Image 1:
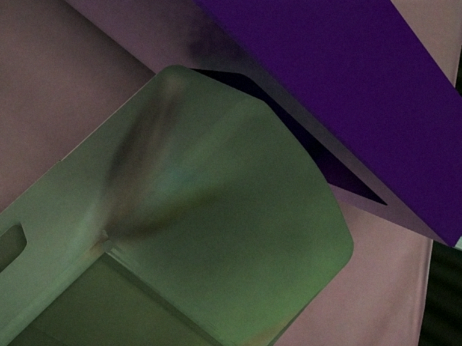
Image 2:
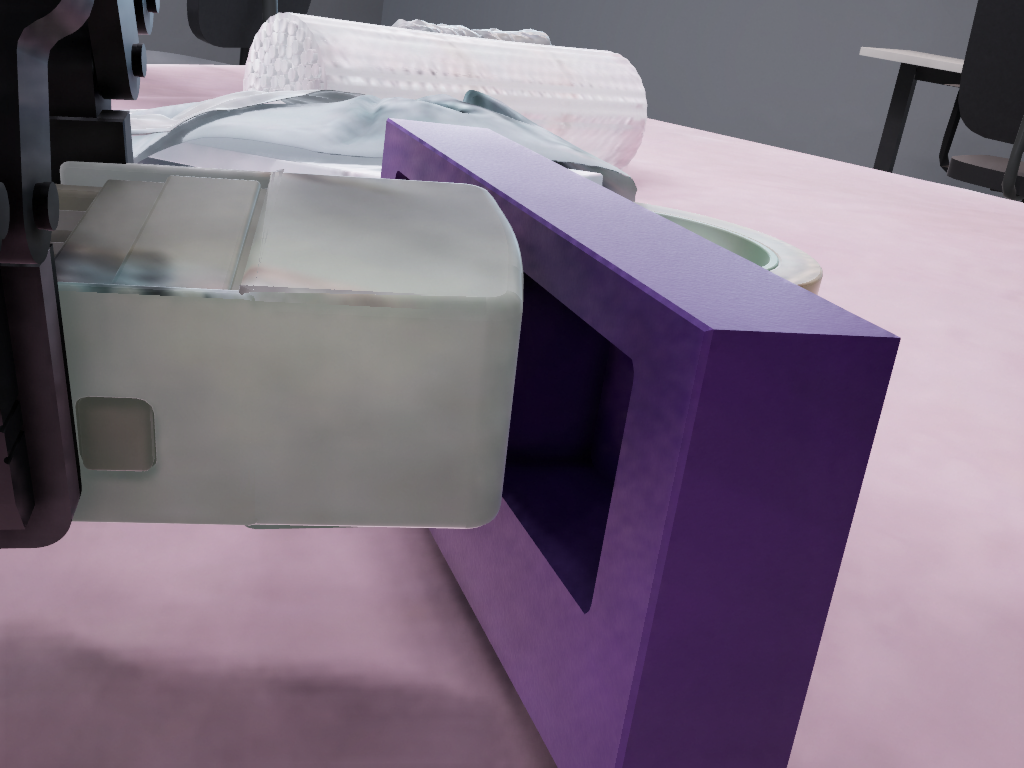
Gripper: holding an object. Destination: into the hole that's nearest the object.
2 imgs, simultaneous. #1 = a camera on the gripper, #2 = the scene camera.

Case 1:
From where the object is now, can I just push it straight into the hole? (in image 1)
No. Swing the object's rear end 12° right and 4° to the far side, pivoting on its leading end. Roll it 8° counterclockwise, as seen from its rear end. Move the object 1 mm left and 11 mm to the far side. Then slide it straight in.
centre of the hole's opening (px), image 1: (280, 135)
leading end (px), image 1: (276, 148)
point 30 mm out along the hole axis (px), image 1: (210, 239)
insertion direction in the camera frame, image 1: [0.56, -0.83, 0.08]
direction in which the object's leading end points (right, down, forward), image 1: [0.71, -0.69, 0.13]
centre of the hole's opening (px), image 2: (543, 420)
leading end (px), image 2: (509, 344)
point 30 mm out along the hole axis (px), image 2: (342, 418)
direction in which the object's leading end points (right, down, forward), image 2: [0.99, 0.04, 0.14]
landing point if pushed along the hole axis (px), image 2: (540, 345)
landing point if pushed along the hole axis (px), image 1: (289, 129)
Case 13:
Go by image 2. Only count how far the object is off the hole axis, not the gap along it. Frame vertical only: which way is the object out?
Toward the top
